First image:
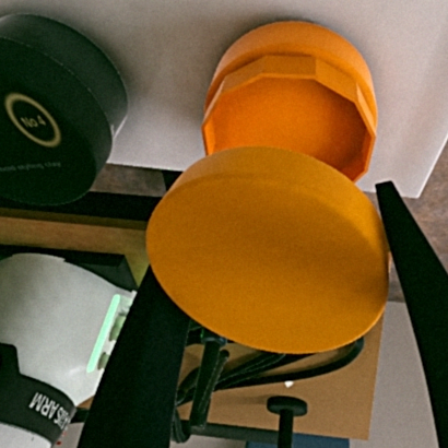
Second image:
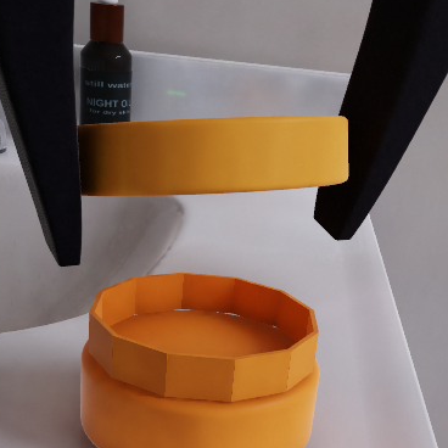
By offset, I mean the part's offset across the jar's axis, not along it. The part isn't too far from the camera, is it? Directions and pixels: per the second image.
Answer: No, it isn't.
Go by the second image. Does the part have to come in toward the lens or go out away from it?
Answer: out
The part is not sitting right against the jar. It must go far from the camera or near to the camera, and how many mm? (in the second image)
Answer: Far from the camera, by 7.8 mm.
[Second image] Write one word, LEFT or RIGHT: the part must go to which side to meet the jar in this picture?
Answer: RIGHT
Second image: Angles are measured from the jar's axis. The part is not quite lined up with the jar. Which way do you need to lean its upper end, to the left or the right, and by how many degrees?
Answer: To the right, 7°
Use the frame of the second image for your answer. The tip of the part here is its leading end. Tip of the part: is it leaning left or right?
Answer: Right.
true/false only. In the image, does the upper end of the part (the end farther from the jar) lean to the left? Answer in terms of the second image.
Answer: true
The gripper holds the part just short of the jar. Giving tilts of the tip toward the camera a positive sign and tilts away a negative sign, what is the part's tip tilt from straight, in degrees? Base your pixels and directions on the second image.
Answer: +11°
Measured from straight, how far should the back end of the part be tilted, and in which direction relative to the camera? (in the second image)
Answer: 11°, toward the camera
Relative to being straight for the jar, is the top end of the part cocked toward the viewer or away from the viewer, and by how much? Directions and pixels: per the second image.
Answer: Away from the viewer, 11°
